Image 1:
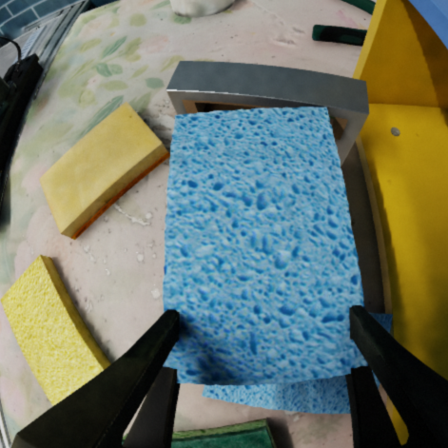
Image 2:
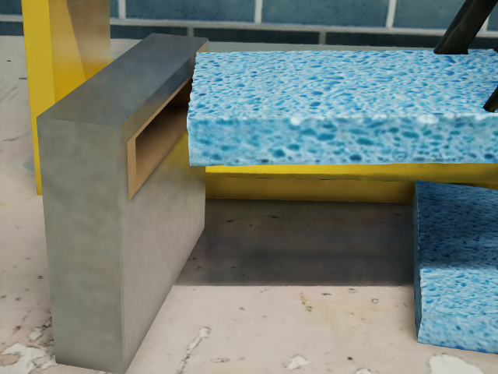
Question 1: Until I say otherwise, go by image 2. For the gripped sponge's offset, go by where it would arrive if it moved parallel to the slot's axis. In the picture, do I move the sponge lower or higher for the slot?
Move it lower in the picture.

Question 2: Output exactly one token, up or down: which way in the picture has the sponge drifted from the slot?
up

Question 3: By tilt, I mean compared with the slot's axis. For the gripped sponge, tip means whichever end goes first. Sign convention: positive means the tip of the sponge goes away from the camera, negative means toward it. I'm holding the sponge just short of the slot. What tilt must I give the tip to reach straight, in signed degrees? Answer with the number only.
12

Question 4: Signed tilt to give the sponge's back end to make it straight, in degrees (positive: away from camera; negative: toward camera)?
-12°

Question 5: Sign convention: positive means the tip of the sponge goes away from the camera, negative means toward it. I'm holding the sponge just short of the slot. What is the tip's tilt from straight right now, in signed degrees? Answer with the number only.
-12

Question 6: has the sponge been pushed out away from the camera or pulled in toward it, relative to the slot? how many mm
pulled in toward the camera, 8 mm

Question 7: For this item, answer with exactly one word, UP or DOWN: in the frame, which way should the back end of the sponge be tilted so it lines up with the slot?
DOWN

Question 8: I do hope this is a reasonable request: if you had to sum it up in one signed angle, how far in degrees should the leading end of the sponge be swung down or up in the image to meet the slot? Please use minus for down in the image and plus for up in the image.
+7°
